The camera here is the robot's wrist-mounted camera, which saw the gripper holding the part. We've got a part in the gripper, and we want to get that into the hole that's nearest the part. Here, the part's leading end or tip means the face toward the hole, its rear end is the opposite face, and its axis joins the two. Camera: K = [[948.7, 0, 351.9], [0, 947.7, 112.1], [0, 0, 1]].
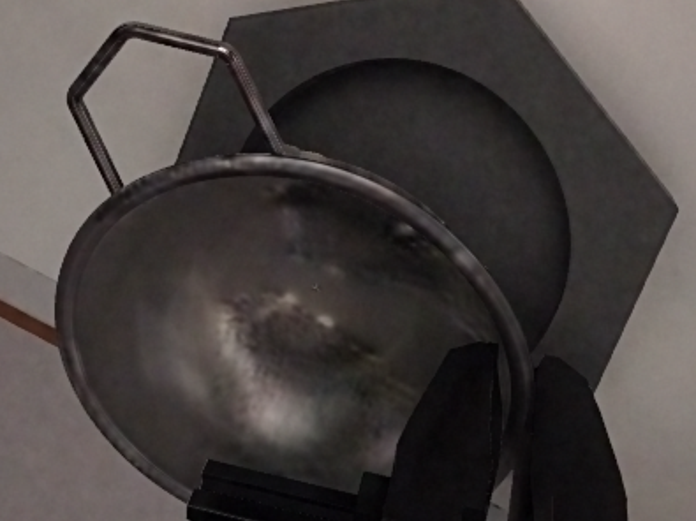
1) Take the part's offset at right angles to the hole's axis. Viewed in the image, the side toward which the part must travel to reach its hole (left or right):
Right
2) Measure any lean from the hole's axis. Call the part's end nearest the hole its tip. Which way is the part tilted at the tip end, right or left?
Left
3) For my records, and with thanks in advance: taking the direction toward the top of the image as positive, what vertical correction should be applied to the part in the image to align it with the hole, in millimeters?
+8.3 mm
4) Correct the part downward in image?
No
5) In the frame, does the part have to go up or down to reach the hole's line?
It has to go up in the frame.
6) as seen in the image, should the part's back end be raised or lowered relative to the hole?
it should be raised.
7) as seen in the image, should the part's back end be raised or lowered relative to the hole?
it should be raised.
